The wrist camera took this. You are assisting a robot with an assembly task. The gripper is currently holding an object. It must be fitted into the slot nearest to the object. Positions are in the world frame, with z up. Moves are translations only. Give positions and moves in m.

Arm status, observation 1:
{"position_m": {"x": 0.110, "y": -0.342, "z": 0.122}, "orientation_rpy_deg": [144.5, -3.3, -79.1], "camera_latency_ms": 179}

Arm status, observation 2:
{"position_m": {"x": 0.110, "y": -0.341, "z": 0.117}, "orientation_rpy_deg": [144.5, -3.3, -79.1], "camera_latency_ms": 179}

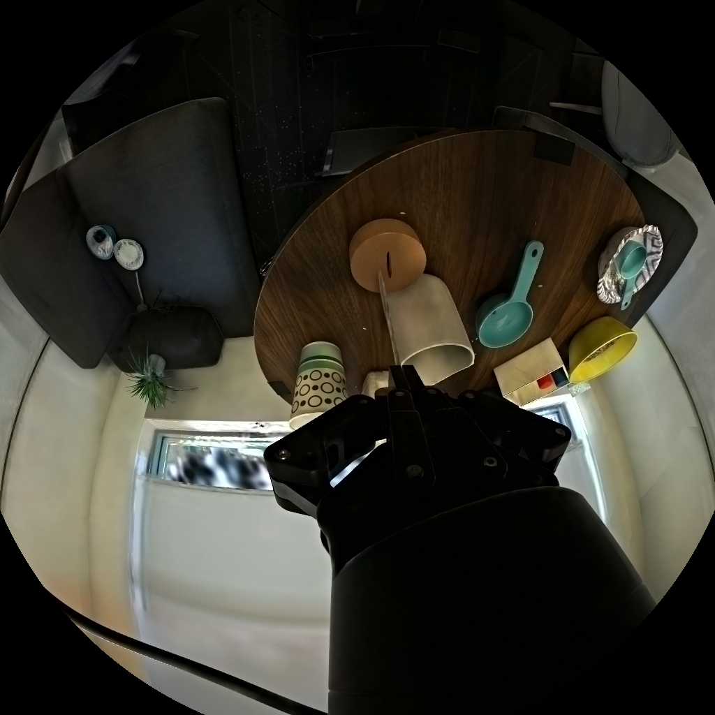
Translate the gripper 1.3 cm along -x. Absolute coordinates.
{"x": 0.097, "y": -0.341, "z": 0.117}

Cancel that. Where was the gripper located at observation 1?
{"x": 0.110, "y": -0.342, "z": 0.122}

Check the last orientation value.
[144.5, -3.3, -79.1]

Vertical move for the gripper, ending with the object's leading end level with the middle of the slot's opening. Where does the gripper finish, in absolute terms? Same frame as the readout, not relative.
{"x": 0.110, "y": -0.341, "z": 0.109}
